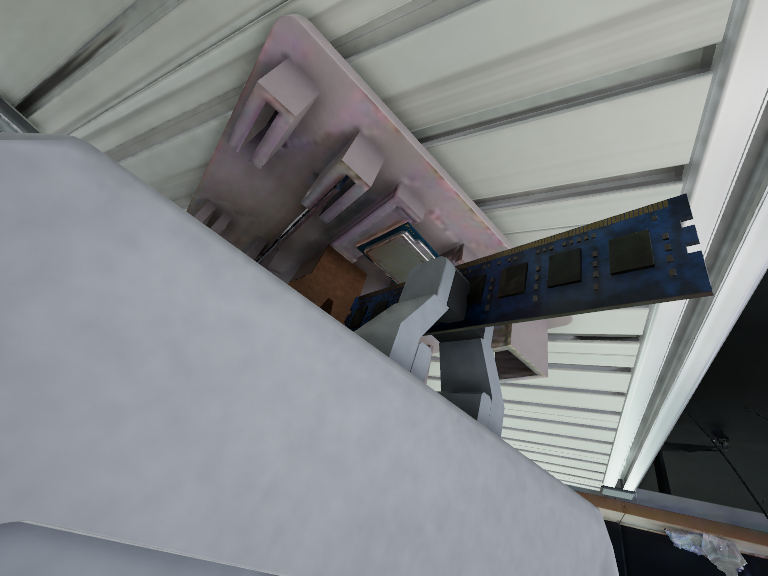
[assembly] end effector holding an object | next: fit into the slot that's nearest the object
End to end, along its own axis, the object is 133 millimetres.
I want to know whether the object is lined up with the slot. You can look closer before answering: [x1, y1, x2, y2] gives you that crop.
[210, 100, 570, 460]
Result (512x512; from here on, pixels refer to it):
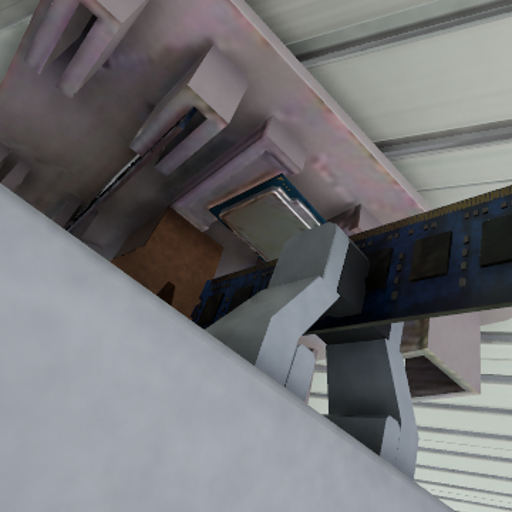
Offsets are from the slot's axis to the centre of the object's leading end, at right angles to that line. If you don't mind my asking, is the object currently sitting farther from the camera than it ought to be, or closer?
farther
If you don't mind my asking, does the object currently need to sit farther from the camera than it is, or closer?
closer
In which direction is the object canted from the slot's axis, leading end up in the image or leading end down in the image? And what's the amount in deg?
Up, 5 degrees
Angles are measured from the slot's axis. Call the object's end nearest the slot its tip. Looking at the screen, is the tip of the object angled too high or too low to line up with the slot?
Too high
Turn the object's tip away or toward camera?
toward
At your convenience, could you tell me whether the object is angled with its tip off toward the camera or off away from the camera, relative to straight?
Away
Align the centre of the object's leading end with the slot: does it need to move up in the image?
Yes
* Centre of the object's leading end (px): (192, 315)
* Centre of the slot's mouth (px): (154, 319)
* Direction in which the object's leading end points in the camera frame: [-0.66, 0.21, 0.72]
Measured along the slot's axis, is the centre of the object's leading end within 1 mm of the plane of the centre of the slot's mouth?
No
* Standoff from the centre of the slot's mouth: 19 mm
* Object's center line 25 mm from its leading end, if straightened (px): (236, 297)
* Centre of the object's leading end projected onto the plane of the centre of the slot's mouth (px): (164, 326)
